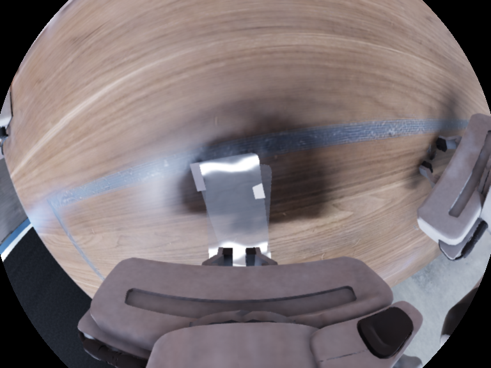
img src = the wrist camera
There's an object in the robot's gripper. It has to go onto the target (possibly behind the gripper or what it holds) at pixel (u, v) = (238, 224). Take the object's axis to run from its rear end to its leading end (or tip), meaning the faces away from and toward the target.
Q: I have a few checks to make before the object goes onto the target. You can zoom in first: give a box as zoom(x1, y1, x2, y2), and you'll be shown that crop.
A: zoom(130, 100, 390, 360)
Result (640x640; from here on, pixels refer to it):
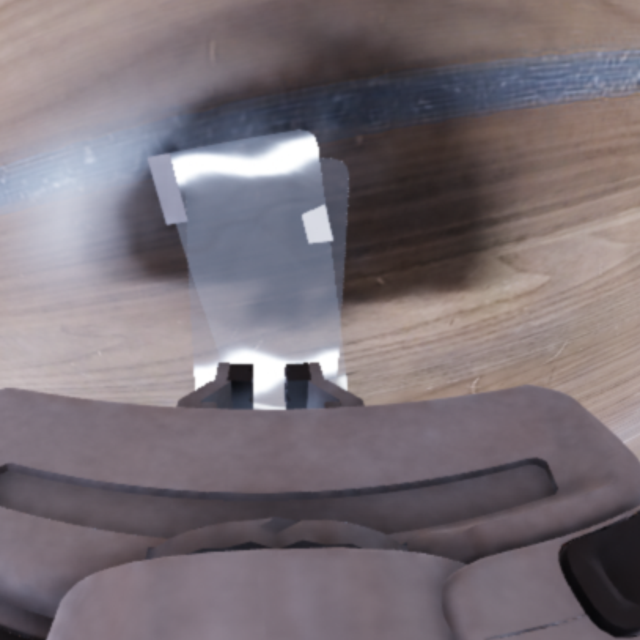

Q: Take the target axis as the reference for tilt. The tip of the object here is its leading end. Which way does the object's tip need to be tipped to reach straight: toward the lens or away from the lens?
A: Toward the lens, by 14.9°.

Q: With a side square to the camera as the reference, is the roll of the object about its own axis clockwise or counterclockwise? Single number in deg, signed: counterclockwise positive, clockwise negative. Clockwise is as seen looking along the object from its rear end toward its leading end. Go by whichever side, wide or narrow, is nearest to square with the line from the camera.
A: -0.5

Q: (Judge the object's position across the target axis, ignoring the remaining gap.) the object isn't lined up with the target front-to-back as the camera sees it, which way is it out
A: back, away from the camera

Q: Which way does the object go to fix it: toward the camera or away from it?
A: Toward the camera, 3.6 mm.

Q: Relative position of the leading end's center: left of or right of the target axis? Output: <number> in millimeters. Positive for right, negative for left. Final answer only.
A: -0.2

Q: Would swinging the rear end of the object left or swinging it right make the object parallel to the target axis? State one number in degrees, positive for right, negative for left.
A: -0.2

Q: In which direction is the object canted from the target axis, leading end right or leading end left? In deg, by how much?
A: Left, 0.2°

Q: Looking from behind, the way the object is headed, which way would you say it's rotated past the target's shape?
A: Clockwise.

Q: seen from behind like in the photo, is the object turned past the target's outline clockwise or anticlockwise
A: clockwise

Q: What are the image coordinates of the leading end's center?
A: (265, 346)

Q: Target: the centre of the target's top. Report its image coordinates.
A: (266, 306)

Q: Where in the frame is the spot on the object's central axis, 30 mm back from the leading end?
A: (266, 387)

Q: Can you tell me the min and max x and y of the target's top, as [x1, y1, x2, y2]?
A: [146, 126, 349, 416]

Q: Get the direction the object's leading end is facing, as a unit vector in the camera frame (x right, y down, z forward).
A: [-0.04, -0.18, 0.98]

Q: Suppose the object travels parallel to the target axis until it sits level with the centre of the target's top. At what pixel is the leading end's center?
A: (265, 312)

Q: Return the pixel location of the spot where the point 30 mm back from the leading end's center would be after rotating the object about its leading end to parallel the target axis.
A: (265, 403)

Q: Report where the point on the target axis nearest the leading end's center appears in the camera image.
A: (266, 340)
